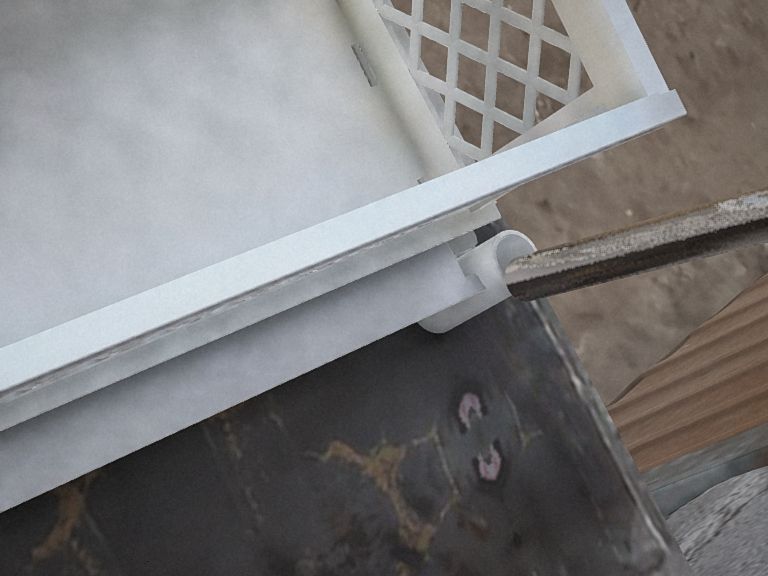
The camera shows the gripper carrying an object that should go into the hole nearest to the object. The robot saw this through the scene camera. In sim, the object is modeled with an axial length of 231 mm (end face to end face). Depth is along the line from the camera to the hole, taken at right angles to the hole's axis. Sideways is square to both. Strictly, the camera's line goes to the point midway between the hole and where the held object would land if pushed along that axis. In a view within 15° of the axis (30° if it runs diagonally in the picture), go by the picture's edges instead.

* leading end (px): (524, 278)
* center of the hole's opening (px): (516, 257)
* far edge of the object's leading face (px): (541, 269)
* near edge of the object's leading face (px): (507, 288)
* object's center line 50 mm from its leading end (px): (610, 255)
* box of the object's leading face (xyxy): [504, 255, 544, 301]
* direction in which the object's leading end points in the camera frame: [-0.48, 0.14, 0.86]
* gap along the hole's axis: 3 mm
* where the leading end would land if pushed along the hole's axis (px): (518, 281)

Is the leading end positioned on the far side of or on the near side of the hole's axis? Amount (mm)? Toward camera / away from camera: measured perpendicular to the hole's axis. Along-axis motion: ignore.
near side, 4 mm

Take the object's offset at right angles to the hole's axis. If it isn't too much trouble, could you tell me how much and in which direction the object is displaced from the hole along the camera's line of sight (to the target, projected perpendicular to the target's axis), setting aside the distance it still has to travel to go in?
4 mm toward the camera

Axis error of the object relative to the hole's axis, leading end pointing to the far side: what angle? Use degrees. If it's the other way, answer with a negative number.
8

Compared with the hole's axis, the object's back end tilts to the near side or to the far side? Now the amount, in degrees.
near side, 8°

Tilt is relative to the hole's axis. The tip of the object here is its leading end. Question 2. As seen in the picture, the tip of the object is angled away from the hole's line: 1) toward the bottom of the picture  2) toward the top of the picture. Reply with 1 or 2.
2
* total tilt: 11°
